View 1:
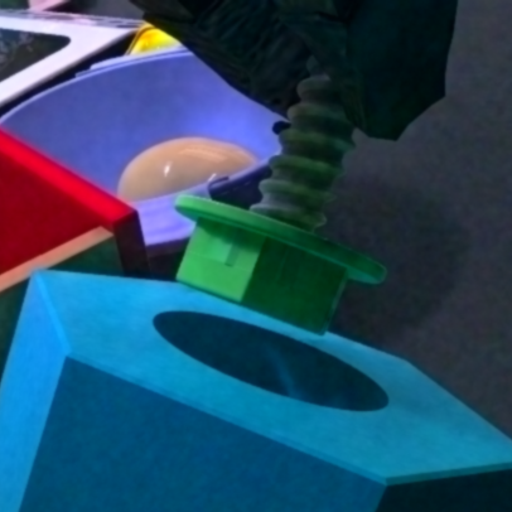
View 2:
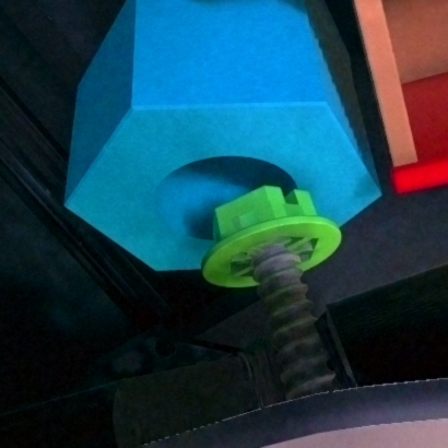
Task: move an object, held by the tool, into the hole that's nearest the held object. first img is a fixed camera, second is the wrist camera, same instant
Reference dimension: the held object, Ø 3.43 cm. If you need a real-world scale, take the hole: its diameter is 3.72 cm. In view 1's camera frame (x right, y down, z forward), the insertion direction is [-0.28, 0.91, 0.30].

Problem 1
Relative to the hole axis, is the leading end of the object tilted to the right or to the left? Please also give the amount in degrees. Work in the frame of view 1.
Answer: 1° left
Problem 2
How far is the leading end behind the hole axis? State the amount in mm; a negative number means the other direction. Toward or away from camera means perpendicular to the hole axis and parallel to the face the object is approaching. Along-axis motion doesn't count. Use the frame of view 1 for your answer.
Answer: 6.4
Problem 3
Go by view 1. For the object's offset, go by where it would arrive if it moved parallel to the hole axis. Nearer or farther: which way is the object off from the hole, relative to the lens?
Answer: Farther
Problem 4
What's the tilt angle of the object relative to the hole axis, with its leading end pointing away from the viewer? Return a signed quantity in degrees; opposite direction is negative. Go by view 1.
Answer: -12
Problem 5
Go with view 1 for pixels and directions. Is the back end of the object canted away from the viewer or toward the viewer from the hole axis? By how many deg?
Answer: 12° away
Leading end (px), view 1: (250, 309)
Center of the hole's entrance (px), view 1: (269, 356)
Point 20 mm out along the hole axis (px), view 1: (315, 232)
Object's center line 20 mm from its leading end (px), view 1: (297, 189)
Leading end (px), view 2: (258, 211)
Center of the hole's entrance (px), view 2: (225, 202)
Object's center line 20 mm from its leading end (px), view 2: (281, 285)
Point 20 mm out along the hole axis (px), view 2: (230, 271)
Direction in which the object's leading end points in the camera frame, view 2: [-0.24, -0.84, 0.48]
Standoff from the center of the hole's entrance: 4.7 mm
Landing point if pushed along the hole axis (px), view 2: (257, 196)
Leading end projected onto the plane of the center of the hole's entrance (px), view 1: (240, 336)
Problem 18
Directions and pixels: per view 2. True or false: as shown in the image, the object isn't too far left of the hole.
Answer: True
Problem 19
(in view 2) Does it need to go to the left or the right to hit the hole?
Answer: left
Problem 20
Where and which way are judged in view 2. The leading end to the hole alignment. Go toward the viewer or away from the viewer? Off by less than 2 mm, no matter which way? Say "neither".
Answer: neither
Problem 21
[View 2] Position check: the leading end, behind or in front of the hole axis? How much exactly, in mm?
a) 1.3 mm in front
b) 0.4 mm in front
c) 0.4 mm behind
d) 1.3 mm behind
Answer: a
